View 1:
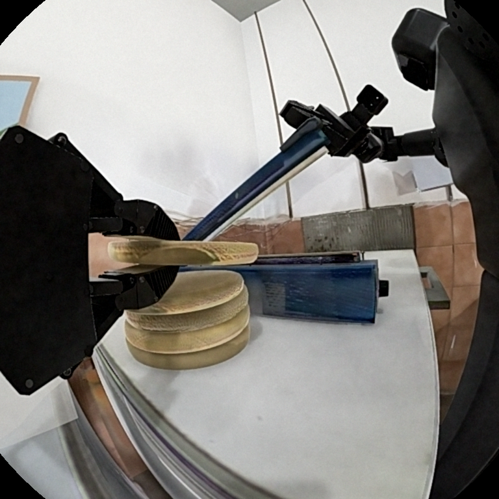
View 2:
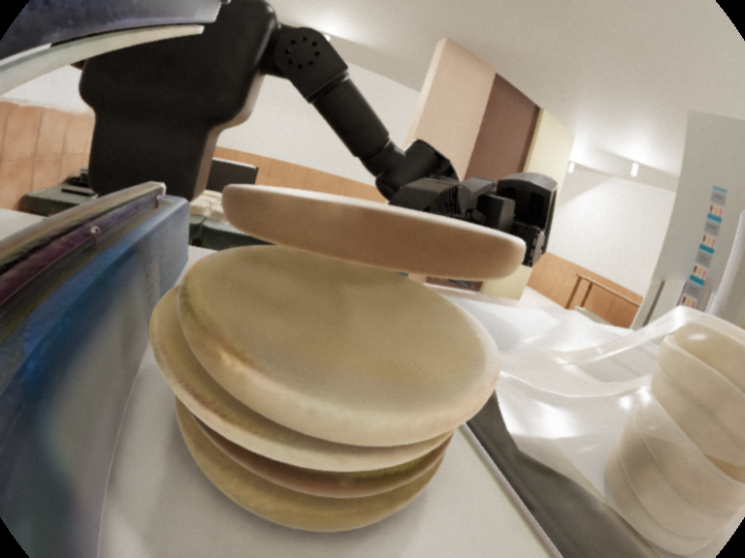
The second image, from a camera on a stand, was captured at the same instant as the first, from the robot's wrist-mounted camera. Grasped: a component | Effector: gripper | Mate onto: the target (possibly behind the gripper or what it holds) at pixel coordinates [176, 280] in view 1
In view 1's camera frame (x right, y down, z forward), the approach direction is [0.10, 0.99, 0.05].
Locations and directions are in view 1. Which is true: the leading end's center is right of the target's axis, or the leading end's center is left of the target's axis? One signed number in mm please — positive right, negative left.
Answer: 7.6
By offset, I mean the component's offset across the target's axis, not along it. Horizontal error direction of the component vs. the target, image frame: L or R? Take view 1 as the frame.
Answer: R
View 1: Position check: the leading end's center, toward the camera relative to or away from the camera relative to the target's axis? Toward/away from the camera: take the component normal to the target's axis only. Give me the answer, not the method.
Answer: toward
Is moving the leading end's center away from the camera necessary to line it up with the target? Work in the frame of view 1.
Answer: yes
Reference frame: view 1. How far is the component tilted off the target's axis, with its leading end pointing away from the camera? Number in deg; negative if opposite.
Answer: 0
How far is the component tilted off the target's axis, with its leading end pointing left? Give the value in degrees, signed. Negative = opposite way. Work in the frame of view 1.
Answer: 7
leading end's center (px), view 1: (181, 259)
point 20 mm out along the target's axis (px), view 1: (174, 262)
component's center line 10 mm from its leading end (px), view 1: (181, 249)
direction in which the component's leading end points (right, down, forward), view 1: [-0.02, 1.00, 0.01]
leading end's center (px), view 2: (366, 235)
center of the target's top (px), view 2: (353, 295)
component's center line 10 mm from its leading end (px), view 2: (370, 216)
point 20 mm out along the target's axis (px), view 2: (366, 254)
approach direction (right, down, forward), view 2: [-0.30, 0.91, 0.28]
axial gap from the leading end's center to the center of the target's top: 24.6 mm
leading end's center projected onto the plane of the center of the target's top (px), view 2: (353, 278)
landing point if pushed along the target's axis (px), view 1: (184, 283)
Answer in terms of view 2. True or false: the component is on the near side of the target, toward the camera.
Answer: False
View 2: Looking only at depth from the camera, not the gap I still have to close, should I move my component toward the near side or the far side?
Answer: Toward the near side.
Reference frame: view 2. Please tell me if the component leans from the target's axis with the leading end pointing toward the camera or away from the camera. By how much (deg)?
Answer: 1° toward
